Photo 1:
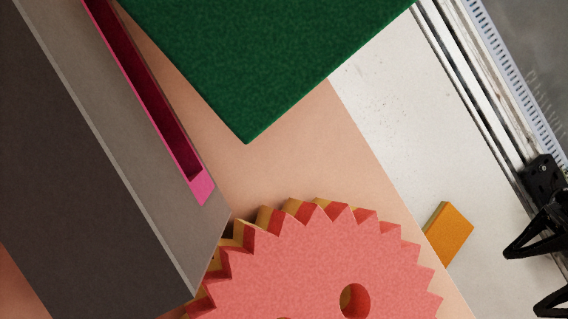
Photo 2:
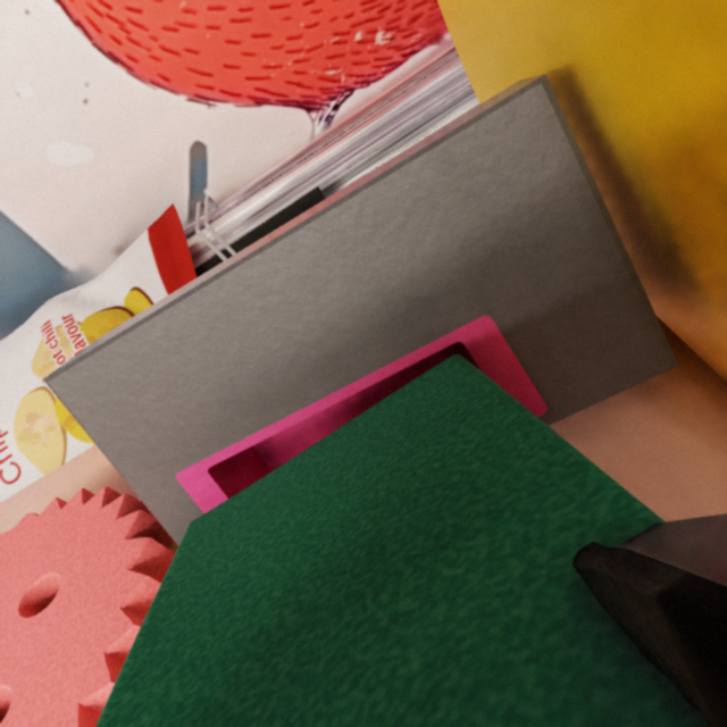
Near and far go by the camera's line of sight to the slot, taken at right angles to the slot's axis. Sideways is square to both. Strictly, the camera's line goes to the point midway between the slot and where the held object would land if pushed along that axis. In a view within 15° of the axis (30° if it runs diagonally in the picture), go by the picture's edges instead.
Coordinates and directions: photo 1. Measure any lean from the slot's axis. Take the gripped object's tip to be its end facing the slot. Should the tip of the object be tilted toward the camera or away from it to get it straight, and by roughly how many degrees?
Toward the camera, 3°
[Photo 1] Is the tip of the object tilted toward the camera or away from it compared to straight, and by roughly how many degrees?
Away from the camera, 3°
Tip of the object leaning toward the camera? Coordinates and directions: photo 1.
No
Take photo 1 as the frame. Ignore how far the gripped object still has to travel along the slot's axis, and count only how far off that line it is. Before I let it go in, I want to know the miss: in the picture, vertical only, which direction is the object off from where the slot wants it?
Up
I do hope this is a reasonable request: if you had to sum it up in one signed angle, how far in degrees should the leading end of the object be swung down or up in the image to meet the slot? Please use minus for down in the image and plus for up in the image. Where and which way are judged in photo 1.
+13°
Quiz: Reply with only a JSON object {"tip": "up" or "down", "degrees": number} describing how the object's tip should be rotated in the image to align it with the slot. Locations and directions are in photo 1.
{"tip": "up", "degrees": 13}
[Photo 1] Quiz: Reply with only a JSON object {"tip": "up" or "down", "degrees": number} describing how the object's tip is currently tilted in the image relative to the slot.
{"tip": "down", "degrees": 13}
